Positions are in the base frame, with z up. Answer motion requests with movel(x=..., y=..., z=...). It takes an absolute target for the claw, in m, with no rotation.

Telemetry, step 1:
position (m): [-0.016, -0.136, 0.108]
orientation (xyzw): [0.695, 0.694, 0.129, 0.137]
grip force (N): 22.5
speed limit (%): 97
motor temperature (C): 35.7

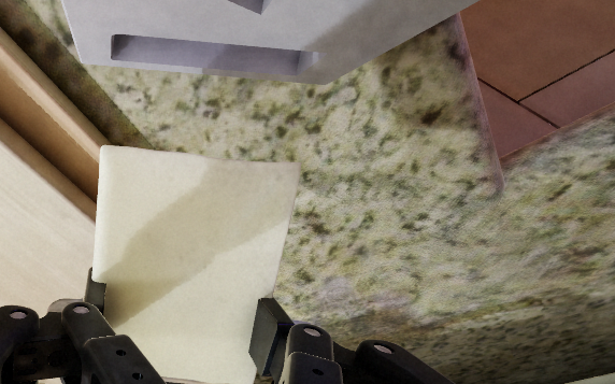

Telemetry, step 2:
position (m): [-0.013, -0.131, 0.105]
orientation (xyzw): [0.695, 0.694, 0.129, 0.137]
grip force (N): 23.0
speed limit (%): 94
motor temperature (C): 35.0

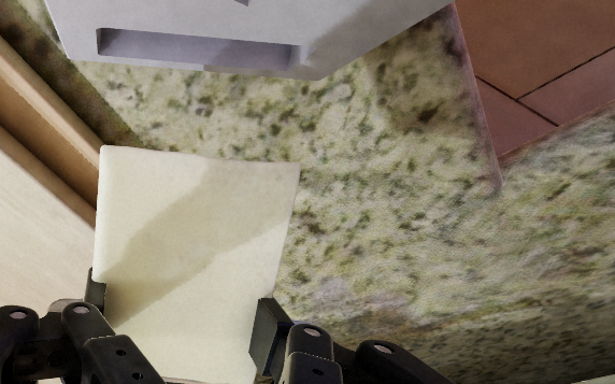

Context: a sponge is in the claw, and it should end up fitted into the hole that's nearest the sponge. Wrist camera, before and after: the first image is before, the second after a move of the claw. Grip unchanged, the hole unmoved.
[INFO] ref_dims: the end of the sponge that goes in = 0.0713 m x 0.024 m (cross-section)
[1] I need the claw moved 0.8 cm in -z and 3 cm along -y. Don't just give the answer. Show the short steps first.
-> Now at [-0.013, -0.131, 0.105]
Move by [0.000, -0.030, -0.008]
x: -0.013 + 0.000 = -0.013
y: -0.131 - 0.030 = -0.161
z: 0.105 - 0.008 = 0.097
=> movel(x=-0.013, y=-0.161, z=0.097)
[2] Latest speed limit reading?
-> 94%
